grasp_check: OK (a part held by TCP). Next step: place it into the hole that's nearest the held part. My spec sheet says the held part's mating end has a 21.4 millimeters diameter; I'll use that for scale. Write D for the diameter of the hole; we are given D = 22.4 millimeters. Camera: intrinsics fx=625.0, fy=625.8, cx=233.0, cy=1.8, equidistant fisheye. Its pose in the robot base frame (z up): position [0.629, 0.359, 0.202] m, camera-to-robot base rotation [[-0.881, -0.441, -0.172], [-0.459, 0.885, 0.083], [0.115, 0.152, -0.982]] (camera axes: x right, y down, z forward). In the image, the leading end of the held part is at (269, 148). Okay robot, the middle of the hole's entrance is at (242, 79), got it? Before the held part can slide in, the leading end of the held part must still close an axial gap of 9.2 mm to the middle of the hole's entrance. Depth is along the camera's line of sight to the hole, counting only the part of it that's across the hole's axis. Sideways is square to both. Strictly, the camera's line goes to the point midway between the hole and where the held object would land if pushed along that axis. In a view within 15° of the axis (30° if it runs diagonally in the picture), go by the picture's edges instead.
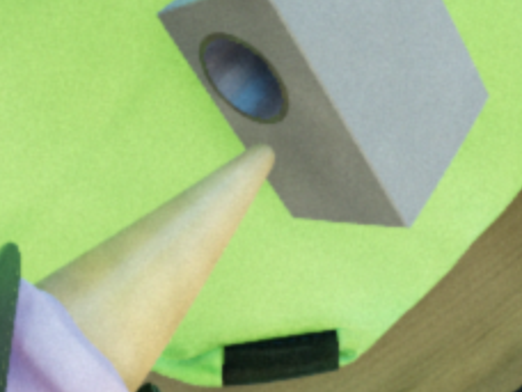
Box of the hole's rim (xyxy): [204, 39, 282, 118]
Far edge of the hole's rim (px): (226, 98)
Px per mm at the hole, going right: 4.4
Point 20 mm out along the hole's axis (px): (184, 135)
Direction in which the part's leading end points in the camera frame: [0.65, -0.57, 0.51]
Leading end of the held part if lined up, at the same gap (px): (216, 104)
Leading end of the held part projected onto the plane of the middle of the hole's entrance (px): (293, 121)

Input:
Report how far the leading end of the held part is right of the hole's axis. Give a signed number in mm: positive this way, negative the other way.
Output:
15

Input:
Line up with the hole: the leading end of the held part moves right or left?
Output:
Left

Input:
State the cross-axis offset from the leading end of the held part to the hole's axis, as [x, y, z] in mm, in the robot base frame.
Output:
[13.2, -2.3, -6.6]

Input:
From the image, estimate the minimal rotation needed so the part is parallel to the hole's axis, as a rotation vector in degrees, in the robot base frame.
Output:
[5, -2, -2]

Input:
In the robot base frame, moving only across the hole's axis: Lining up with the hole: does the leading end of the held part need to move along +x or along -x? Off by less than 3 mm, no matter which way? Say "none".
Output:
+x

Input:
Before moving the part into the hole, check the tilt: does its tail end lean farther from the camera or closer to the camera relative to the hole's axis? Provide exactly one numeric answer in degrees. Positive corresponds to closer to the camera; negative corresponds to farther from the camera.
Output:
-6
